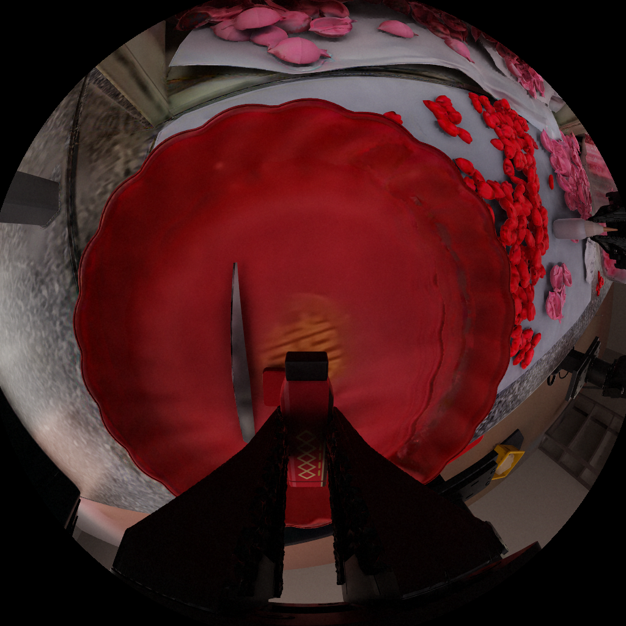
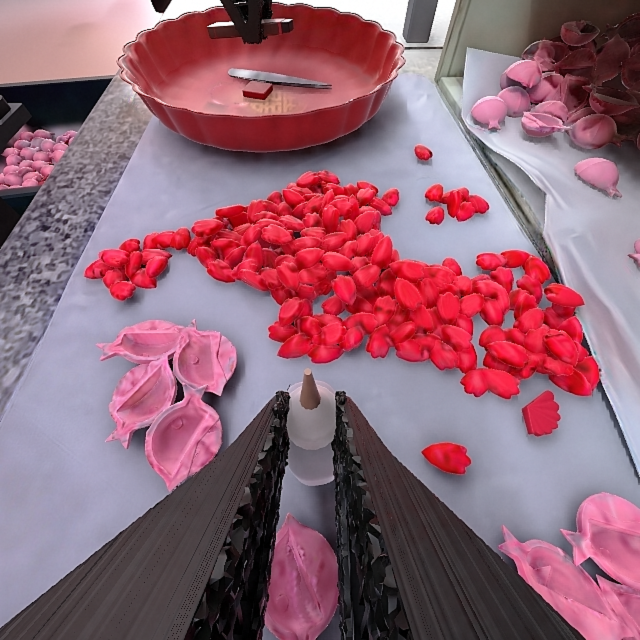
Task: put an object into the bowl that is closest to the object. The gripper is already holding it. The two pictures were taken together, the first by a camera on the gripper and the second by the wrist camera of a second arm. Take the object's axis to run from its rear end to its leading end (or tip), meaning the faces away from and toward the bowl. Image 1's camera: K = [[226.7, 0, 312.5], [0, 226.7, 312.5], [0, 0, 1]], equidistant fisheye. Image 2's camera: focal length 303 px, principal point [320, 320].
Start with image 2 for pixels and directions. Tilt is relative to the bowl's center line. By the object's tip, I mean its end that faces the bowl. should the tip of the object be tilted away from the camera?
yes
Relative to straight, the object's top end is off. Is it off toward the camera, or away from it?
away
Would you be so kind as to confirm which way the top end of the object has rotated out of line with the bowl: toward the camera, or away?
Away
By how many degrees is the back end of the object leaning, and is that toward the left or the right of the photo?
4°, toward the left.
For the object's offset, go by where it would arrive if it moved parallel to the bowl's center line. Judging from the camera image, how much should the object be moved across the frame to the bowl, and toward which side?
10.5 mm toward the right
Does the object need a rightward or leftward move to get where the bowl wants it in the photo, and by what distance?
Rightward, 10.5 mm
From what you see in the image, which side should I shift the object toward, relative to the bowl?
The right
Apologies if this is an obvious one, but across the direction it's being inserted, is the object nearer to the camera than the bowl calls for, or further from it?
further
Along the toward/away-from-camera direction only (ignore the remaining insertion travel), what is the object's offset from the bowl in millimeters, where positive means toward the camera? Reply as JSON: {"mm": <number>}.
{"mm": -7.8}
